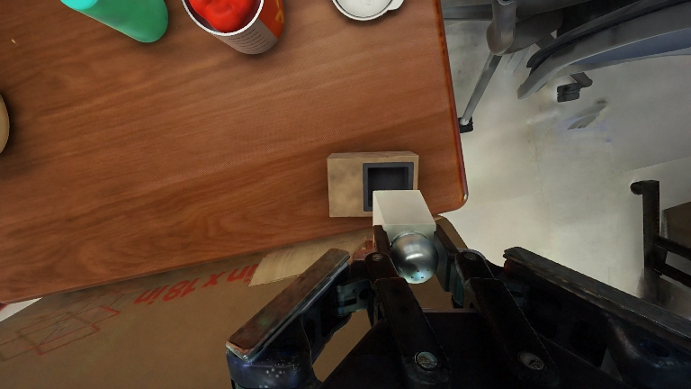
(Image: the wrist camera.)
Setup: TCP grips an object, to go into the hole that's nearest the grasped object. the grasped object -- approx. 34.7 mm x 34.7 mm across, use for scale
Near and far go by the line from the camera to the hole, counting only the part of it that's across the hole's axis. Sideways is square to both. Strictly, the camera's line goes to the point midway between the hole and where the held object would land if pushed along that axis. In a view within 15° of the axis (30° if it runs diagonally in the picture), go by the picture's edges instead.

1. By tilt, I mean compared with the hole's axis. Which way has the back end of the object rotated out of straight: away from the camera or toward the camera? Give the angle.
Away from the camera, 4°

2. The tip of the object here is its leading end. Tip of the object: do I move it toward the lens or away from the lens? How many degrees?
Away from the lens, 4°

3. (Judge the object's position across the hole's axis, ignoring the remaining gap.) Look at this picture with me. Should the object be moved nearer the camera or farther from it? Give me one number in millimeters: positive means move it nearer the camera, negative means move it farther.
+11.5 mm

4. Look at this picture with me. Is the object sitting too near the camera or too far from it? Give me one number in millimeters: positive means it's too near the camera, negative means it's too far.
-11.5 mm

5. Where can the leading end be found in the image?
(395, 211)

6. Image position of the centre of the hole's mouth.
(388, 187)

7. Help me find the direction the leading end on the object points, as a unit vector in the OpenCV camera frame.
[0.04, -0.30, 0.95]

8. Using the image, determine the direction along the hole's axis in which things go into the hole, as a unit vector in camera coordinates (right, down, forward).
[0.05, -0.24, 0.97]

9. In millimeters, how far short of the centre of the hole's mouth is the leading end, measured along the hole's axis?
Hard to tell from nearly end-on: probably 13 to 38 mm. A side view would help.

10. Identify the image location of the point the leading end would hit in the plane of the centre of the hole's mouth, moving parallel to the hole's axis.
(390, 199)
